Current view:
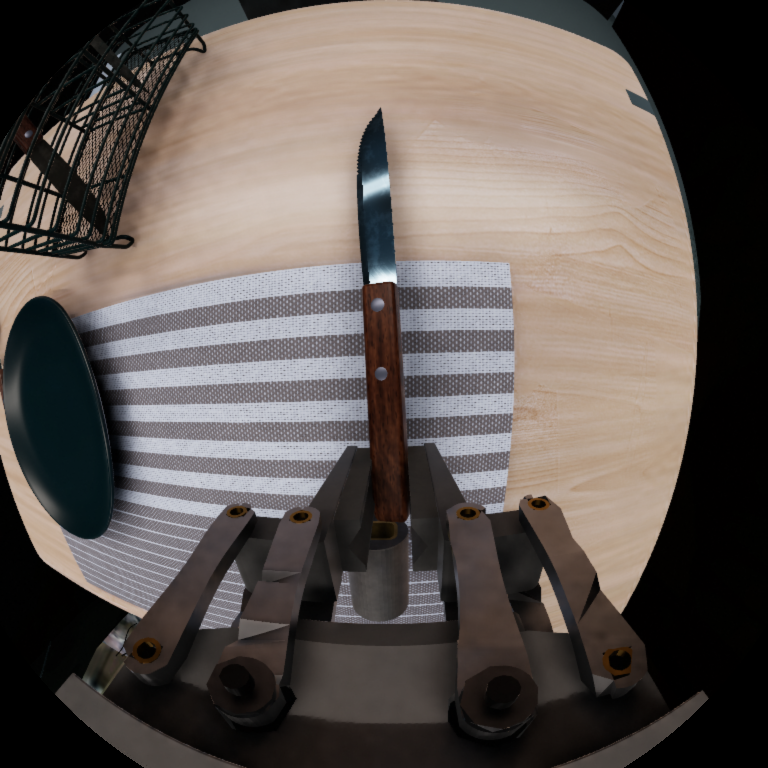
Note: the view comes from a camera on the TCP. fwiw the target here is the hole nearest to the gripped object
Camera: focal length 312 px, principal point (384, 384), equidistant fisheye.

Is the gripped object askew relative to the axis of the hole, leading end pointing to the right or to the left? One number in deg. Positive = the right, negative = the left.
+1

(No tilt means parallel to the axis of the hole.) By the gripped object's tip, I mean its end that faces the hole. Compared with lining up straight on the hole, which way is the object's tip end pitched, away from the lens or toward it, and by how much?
Toward the lens, 8°

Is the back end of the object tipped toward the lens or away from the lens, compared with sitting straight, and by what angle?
Away from the lens, 8°

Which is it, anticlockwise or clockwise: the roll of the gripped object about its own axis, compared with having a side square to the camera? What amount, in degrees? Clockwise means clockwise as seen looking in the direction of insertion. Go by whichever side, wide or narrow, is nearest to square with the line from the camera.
16° clockwise

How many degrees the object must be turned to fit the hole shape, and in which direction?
14° counterclockwise

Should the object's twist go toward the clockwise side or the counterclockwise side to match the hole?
counterclockwise

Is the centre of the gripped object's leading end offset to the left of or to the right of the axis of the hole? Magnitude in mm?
7.6 mm right

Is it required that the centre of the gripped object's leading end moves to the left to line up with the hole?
yes

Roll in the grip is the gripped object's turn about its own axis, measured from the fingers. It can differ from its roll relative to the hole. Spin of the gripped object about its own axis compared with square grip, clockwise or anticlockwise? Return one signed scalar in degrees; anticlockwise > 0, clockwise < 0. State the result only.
-13
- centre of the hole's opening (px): (375, 530)
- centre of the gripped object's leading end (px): (392, 519)
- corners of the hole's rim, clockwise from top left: (358, 522), (394, 522), (394, 538), (355, 538)
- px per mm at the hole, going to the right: 2.3
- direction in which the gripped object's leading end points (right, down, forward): [0.05, 1.00, 0.01]
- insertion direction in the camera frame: [0.04, 0.99, 0.15]
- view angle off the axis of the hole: 55°
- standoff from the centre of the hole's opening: 5.6 mm
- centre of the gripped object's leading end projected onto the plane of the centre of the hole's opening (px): (393, 529)
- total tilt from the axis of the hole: 8°
